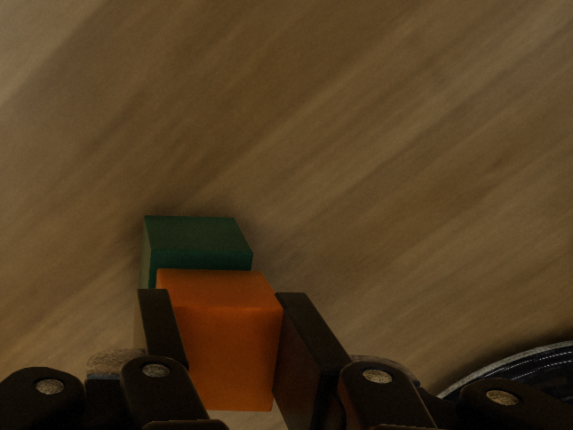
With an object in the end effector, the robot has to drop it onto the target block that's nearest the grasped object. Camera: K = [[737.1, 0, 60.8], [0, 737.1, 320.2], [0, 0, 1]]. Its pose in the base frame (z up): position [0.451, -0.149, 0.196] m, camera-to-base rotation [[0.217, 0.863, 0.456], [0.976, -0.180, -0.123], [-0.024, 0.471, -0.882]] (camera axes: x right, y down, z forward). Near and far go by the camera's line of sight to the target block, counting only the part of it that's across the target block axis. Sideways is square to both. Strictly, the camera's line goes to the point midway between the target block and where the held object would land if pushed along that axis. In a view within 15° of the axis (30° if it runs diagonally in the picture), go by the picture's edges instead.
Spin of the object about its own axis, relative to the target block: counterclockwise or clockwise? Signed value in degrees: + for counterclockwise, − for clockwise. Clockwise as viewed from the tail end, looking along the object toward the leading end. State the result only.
0
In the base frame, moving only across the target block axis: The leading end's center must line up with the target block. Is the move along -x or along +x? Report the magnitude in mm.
5.2 mm -x
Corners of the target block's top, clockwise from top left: (151, 249), (254, 252), (240, 342), (143, 339)
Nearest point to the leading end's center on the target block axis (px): (198, 299)
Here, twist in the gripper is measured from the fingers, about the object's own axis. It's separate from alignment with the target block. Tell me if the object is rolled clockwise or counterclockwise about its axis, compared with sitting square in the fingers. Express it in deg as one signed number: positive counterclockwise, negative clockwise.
0
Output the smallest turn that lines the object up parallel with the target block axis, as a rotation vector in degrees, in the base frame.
[1, 5, 0]
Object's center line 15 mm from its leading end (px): (213, 341)
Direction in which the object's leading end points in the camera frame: [0.03, -0.40, 0.92]
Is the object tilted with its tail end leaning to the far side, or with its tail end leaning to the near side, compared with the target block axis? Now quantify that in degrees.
5° to the near side
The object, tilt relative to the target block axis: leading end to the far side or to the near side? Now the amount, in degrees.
5° to the far side
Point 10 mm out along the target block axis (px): (203, 315)
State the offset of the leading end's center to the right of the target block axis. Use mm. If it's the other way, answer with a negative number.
0.2
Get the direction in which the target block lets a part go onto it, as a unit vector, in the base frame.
[0.00, 0.00, -1.00]
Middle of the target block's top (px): (197, 297)
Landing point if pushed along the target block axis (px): (203, 314)
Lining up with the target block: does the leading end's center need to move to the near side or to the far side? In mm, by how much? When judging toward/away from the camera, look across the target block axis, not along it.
5.3 mm to the near side
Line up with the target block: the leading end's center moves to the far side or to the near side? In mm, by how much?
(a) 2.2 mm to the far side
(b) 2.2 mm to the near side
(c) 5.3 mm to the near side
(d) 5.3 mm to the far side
c
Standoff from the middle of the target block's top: 1.5 mm
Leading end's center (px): (204, 316)
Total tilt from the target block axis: 5°
